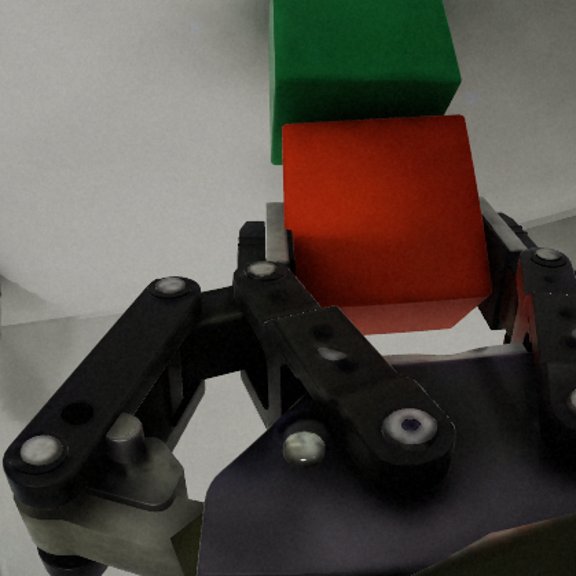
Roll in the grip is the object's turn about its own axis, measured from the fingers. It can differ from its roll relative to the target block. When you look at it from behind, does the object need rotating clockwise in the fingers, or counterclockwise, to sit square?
clockwise
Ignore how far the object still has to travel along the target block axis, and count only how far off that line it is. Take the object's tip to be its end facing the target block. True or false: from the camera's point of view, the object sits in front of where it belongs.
False
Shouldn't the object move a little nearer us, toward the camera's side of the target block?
Yes
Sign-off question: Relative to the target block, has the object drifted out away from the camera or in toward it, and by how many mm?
Out away from the camera, 10.3 mm
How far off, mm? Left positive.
-2.5 mm
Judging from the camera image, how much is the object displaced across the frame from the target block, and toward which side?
2.5 mm toward the right
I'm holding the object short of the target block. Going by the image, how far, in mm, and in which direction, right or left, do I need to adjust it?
2.5 mm, left
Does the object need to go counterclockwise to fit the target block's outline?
No
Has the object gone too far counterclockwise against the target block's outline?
Yes
